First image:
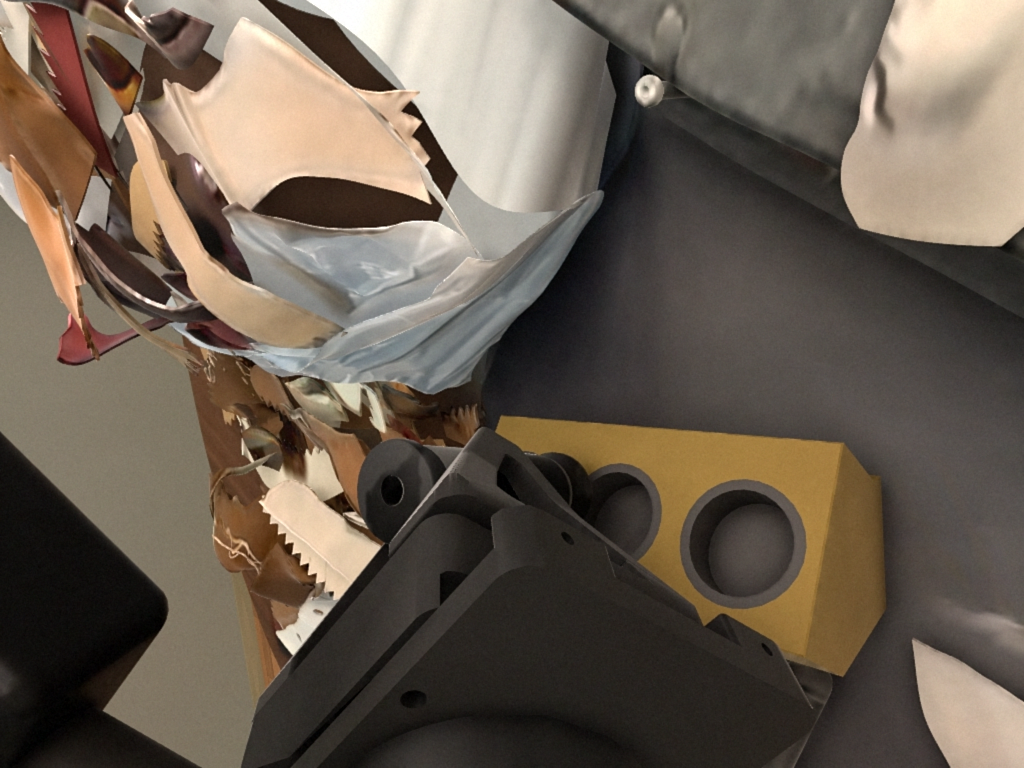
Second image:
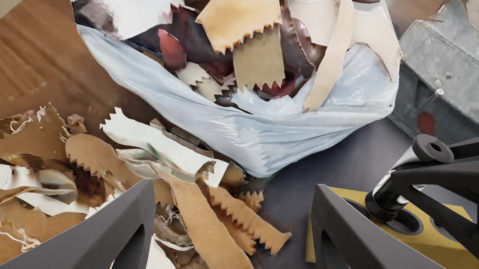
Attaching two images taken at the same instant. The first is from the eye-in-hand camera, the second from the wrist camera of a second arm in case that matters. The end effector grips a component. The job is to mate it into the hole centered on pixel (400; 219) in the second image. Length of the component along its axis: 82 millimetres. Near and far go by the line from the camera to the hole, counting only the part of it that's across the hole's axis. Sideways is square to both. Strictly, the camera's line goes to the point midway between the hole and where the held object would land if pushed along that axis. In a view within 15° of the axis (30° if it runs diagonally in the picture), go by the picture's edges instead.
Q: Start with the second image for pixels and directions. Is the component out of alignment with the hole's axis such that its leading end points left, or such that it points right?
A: Left
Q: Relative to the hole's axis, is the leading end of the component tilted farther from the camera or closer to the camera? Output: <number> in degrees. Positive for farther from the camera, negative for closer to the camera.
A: +12
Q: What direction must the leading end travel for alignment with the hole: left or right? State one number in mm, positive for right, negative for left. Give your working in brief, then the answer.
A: Leading end at (379, 207), hole at (400, 219)
Gap along the axis ≈ 6.5 mm
Pushed straight in, it lands at (376, 213)
Its miss has a component of 23.5 px left
Scale that way ≈ 1.27 px/mm
Offset = 23.5 / 1.27 = 18.5 mm
Final answer: +18.5
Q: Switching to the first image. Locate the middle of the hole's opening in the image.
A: (610, 516)
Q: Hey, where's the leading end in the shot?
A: (559, 494)
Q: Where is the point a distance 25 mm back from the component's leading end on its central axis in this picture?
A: (518, 493)
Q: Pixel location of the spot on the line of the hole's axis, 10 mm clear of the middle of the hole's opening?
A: (595, 507)
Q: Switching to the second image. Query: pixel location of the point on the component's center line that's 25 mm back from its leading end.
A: (394, 192)
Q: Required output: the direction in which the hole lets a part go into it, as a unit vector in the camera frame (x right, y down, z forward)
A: [-0.11, 0.87, 0.48]
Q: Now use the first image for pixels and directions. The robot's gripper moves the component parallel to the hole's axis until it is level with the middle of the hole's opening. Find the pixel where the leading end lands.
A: (569, 499)
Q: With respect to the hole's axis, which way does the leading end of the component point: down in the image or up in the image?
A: Up
